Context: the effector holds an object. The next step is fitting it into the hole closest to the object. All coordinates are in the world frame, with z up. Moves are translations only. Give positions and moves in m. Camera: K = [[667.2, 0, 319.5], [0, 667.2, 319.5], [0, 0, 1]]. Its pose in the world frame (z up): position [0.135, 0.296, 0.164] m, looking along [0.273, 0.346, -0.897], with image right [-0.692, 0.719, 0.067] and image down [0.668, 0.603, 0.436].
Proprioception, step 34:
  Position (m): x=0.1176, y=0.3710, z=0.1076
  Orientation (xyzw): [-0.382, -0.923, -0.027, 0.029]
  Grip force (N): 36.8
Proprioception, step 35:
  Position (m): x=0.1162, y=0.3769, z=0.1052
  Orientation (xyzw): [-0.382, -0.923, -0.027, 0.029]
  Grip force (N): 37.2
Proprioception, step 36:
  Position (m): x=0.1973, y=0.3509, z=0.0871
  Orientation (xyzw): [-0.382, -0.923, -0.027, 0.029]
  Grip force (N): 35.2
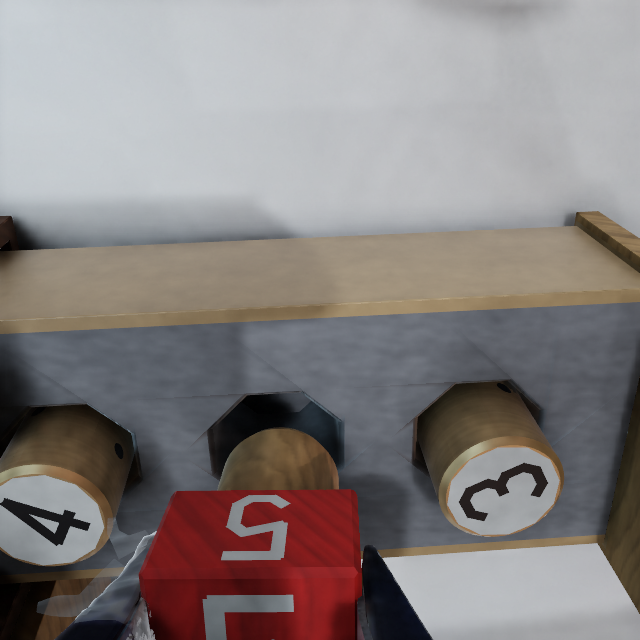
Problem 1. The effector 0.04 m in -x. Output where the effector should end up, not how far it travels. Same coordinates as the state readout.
x=0.1573, y=0.3509, z=0.0871
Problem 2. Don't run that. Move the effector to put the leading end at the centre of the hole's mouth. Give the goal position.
x=0.1962, y=0.3486, z=0.0826
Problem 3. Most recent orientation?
[-0.382, -0.923, -0.027, 0.029]
